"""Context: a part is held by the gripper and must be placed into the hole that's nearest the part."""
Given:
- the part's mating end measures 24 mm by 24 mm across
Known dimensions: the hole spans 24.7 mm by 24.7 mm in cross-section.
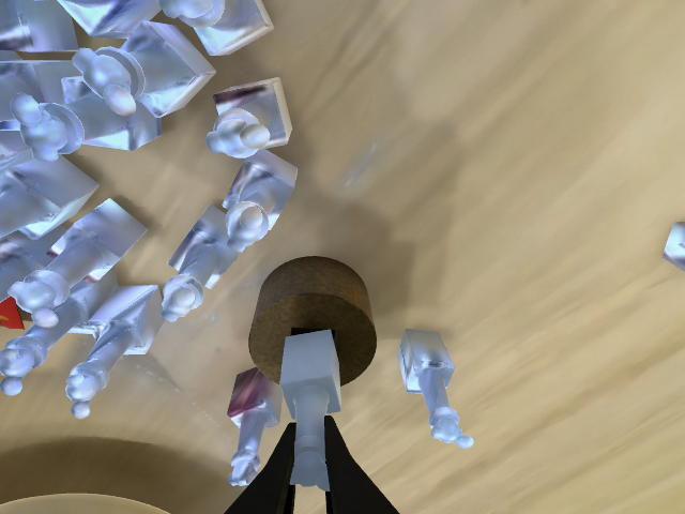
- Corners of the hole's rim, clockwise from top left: (291, 327), (339, 330), (333, 365), (288, 363)
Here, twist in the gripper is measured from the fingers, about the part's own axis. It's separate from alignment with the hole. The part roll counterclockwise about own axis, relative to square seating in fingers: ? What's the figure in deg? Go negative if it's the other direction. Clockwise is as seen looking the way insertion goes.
+11.8
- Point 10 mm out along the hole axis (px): (313, 360)
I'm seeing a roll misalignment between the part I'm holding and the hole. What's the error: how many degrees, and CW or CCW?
17.1° CCW
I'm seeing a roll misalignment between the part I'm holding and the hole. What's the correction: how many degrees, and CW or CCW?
17.1° CW
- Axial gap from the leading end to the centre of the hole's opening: 0 mm
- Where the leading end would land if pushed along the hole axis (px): (312, 349)
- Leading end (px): (312, 349)
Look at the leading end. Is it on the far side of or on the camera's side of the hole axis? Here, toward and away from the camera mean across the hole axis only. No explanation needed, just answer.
Far side
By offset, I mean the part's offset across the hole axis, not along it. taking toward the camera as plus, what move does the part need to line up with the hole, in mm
+2 mm
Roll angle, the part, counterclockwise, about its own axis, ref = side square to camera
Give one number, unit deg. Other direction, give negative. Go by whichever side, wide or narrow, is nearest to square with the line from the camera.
+13.7
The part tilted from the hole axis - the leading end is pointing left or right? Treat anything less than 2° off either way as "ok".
ok
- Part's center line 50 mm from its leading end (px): (310, 430)
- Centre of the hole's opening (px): (313, 346)
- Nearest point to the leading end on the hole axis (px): (313, 347)
